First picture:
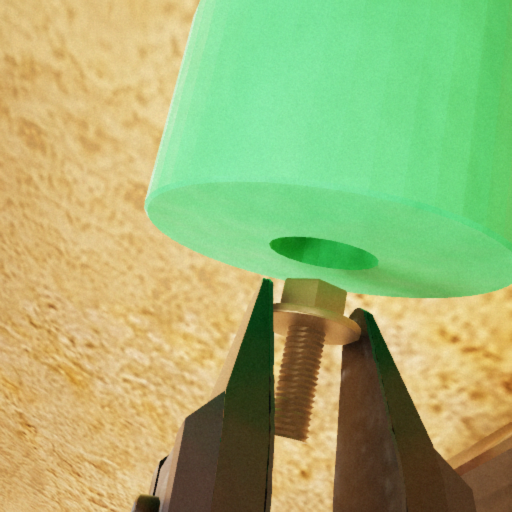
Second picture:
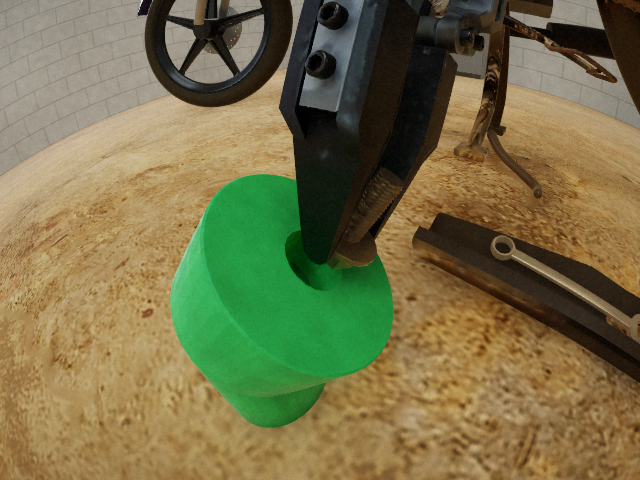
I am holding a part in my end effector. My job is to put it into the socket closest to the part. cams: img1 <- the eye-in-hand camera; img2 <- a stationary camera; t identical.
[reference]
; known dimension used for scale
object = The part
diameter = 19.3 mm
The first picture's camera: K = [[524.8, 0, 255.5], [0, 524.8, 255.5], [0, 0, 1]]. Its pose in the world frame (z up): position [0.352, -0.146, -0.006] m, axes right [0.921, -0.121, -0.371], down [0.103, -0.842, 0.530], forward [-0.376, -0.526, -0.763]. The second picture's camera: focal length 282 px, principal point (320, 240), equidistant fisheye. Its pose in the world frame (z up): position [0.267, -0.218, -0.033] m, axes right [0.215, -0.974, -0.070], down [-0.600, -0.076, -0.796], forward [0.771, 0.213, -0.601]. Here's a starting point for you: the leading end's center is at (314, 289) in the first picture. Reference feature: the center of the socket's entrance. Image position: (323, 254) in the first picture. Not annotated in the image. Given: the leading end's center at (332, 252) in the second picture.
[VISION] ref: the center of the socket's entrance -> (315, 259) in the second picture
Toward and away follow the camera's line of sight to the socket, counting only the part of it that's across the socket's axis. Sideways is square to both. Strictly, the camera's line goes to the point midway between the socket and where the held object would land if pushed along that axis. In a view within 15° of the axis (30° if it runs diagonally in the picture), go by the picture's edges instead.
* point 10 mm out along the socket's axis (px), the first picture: (314, 306)
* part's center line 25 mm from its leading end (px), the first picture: (289, 423)
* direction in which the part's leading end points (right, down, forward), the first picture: [0.21, -0.90, 0.37]
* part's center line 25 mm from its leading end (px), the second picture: (385, 185)
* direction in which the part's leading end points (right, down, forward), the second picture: [-0.48, 0.65, 0.59]
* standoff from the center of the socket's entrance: 7 mm
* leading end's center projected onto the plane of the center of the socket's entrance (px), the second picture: (318, 264)
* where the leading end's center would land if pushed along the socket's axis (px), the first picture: (320, 256)

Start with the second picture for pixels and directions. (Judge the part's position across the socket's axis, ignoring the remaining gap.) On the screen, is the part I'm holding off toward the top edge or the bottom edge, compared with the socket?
bottom

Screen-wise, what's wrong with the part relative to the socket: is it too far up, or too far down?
It's too far down on the screen.

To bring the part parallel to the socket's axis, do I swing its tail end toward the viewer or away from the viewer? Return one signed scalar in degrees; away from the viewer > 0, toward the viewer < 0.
1

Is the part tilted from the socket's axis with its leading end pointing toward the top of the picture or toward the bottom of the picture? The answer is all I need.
down

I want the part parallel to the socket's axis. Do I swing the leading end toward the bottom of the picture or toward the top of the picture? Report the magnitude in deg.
up, 9 degrees

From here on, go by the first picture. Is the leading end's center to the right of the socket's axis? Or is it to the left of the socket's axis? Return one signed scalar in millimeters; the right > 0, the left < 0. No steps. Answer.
-1

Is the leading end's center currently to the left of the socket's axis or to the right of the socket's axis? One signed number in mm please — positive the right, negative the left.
-1
